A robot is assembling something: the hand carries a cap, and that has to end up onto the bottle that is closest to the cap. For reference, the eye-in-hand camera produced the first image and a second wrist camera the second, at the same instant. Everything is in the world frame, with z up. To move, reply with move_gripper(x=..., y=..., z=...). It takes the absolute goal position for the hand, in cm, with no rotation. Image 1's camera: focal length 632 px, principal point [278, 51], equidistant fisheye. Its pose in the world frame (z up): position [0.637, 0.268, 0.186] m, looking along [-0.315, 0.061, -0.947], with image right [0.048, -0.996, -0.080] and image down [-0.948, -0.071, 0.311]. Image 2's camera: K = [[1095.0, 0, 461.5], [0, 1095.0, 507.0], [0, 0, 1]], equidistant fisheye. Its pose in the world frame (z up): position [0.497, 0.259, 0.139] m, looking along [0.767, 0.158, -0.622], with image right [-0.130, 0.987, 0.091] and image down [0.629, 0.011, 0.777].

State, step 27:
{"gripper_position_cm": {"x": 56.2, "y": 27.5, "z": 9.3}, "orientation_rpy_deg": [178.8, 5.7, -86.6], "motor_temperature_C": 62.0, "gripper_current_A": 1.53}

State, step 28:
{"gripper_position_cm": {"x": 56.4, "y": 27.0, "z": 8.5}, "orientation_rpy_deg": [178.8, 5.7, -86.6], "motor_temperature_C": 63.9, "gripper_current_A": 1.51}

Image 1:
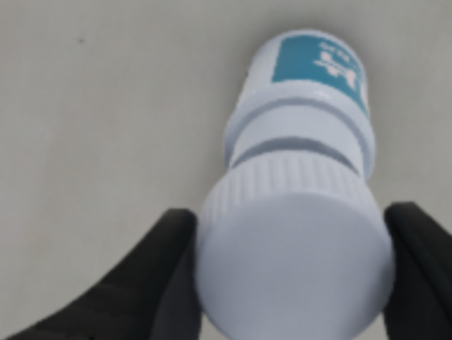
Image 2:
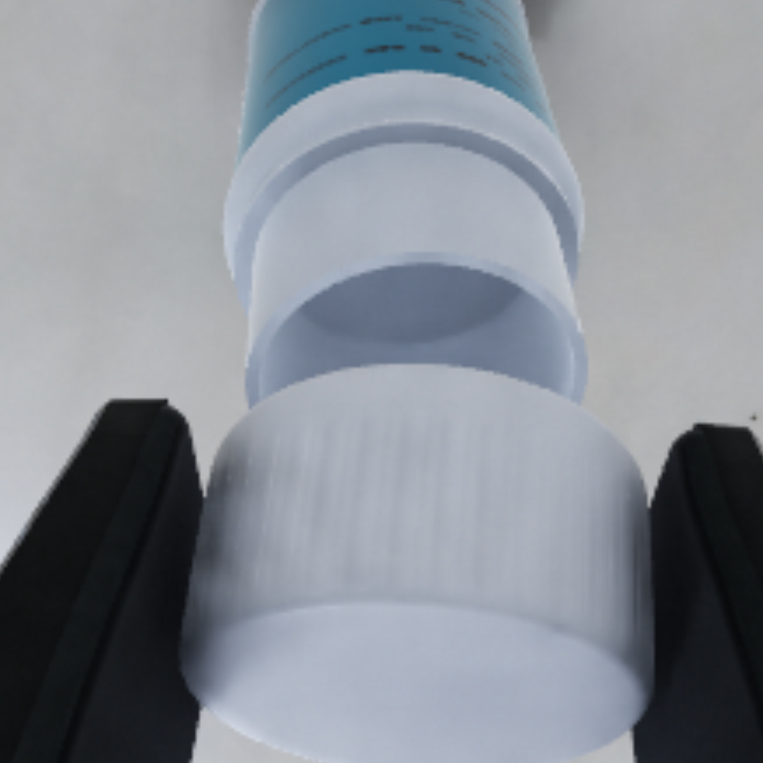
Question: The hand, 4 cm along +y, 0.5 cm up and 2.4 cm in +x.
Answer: move_gripper(x=58.8, y=31.0, z=9.0)

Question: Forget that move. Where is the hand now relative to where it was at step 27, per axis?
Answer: {"x": 0.2, "y": -0.5, "z": -0.8}
